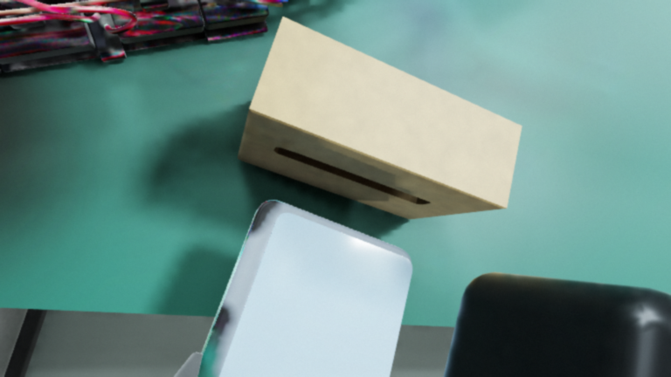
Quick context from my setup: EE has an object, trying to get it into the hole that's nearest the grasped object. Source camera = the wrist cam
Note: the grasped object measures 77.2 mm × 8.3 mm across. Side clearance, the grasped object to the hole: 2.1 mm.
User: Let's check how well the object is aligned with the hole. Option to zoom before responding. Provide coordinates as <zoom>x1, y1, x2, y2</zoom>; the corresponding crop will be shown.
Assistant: <zoom>150, 17, 510, 377</zoom>
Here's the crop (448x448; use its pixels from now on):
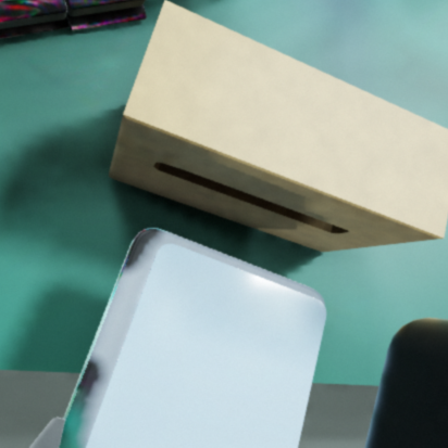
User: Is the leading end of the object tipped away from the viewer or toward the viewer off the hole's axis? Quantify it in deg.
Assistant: away, 7.7°
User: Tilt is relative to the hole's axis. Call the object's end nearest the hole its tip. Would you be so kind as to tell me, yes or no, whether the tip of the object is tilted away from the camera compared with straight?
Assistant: Yes
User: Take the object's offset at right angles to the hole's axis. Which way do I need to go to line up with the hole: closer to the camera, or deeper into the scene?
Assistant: Deeper into the scene.
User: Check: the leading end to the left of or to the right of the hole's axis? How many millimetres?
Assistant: right, 0.3 mm
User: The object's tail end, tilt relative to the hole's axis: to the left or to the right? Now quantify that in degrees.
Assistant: left, 0.7°
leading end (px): (237, 260)
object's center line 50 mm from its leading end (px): (196, 398)
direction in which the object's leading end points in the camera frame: [0.28, -0.89, 0.35]
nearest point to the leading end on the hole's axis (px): (236, 261)
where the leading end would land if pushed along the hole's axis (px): (255, 198)
